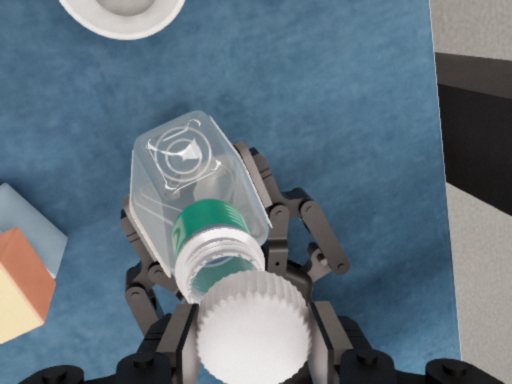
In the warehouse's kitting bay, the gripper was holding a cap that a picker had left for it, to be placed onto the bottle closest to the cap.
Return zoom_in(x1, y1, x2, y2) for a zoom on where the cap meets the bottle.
zoom_in(100, 154, 330, 384)
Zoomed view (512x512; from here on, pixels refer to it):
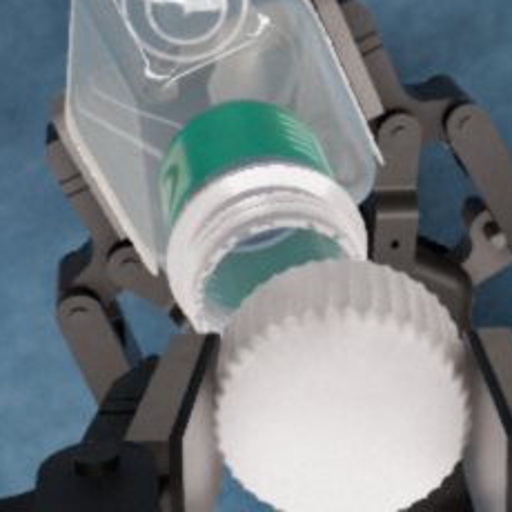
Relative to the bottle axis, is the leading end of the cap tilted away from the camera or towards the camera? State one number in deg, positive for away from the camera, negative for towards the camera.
3.8
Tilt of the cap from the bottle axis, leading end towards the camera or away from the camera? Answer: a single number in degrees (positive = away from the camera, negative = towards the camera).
3.8
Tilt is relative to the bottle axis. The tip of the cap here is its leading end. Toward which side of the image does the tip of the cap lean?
Right
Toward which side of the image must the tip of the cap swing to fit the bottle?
Left
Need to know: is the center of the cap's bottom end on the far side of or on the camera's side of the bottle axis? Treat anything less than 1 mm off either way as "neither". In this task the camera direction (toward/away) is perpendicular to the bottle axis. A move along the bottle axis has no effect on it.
Camera's side
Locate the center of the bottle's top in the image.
(282, 298)
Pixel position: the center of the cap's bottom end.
(340, 364)
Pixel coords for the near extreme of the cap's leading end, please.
(305, 260)
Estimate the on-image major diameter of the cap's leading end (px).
247
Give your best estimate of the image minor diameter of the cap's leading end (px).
207
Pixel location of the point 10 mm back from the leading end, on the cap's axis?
(341, 406)
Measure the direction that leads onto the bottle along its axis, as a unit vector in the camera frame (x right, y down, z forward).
[-0.24, -0.34, 0.91]
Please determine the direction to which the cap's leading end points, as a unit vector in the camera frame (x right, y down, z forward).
[-0.01, -0.35, 0.94]
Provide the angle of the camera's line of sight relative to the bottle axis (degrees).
33.4
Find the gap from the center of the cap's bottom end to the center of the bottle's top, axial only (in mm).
25
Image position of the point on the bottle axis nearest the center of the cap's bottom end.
(313, 388)
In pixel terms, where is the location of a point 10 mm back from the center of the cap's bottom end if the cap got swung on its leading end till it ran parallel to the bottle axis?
(357, 405)
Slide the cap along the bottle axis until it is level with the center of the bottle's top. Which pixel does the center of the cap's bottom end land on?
(306, 277)
